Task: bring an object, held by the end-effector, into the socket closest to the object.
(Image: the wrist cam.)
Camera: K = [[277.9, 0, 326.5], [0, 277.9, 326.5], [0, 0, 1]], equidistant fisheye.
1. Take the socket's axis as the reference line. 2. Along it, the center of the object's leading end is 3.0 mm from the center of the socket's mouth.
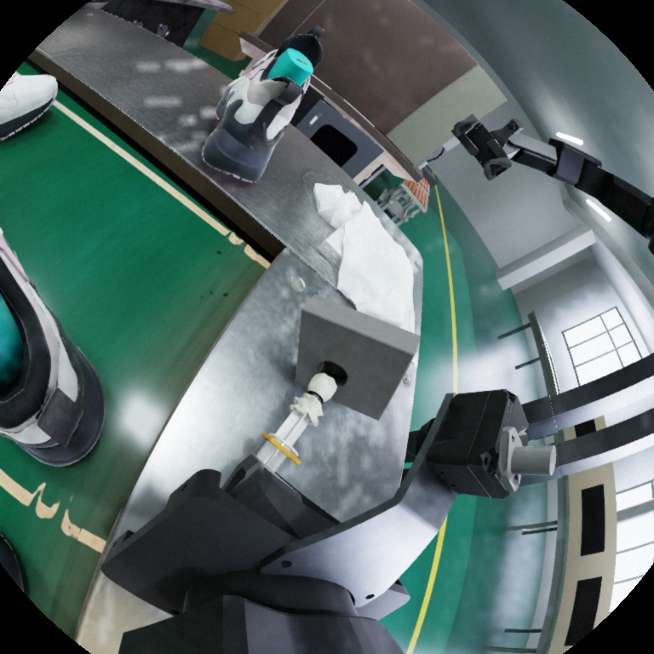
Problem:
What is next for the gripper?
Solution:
Swing the object's rear end 4° right and 8° toward the camera, pivoting on its leading end. Move the object 3 mm toward the camera. Then guide it straight in.
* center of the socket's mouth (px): [332, 374]
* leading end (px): [329, 378]
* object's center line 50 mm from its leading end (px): [290, 432]
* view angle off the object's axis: 61°
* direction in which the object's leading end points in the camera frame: [0.51, -0.61, 0.60]
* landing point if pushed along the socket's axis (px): [330, 375]
